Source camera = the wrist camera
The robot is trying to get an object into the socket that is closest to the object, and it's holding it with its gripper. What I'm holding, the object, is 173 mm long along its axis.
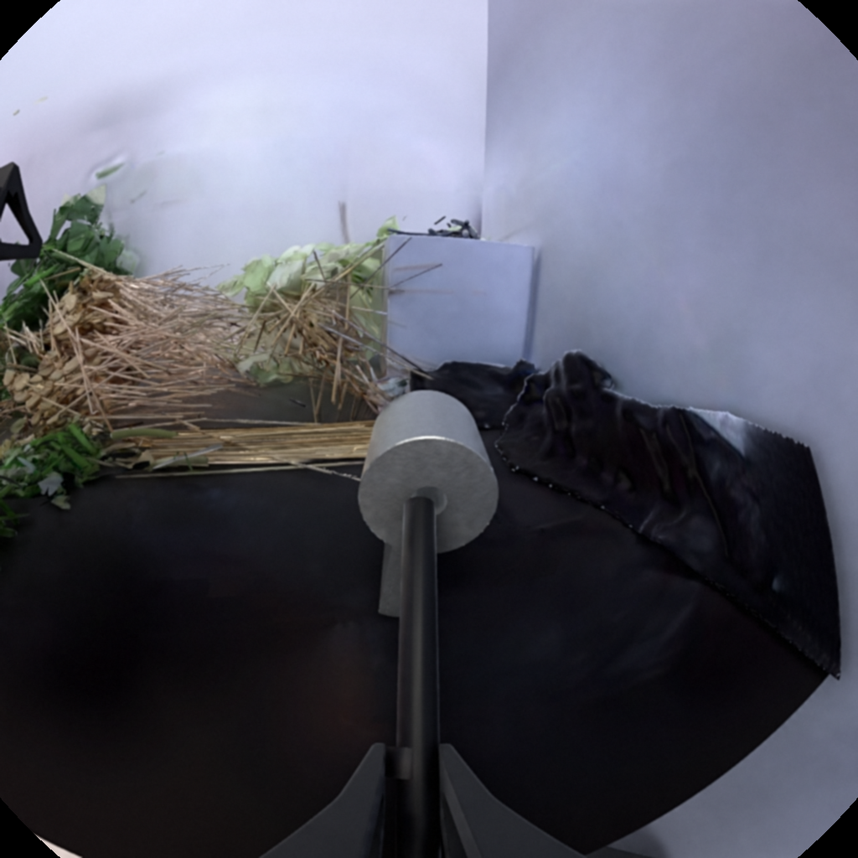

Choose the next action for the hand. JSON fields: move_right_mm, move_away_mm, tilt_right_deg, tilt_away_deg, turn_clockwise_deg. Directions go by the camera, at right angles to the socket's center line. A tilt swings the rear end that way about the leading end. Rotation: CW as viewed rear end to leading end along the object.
{"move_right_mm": 3.8, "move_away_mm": 0.0, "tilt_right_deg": 2, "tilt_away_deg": -20, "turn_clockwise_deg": 0}
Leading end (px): (419, 505)
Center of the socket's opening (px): (428, 501)
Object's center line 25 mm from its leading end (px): (418, 561)
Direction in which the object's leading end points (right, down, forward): [0.00, -0.68, 0.73]
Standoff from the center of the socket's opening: 0.24 cm
